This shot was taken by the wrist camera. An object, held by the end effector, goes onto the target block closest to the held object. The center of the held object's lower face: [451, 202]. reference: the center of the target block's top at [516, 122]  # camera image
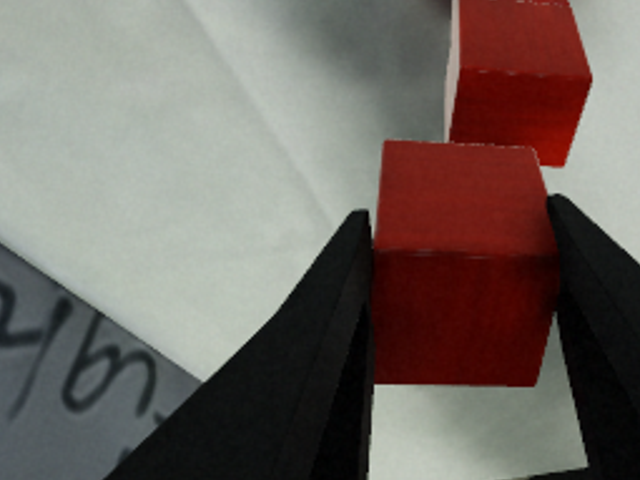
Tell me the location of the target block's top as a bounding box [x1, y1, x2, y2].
[444, 66, 596, 170]

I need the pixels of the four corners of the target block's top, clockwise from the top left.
[459, 66], [596, 78], [565, 170], [444, 161]

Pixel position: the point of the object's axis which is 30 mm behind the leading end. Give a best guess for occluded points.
[461, 320]

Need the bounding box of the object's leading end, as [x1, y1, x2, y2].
[372, 136, 535, 261]

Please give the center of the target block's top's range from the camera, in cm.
15.1 cm

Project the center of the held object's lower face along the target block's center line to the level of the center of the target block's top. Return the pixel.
[450, 126]

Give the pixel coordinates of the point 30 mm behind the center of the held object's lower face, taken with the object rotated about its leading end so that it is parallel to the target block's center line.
[452, 343]

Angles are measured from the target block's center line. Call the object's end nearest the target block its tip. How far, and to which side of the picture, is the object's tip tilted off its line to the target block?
3.8° to the left

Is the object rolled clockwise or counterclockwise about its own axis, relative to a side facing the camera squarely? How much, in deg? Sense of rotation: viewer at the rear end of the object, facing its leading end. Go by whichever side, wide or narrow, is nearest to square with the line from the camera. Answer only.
clockwise, 10.2°

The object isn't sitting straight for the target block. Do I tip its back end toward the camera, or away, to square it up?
Away

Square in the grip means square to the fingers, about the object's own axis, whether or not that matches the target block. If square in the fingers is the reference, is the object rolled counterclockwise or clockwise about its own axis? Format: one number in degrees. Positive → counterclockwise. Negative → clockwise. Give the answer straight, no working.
-9.4
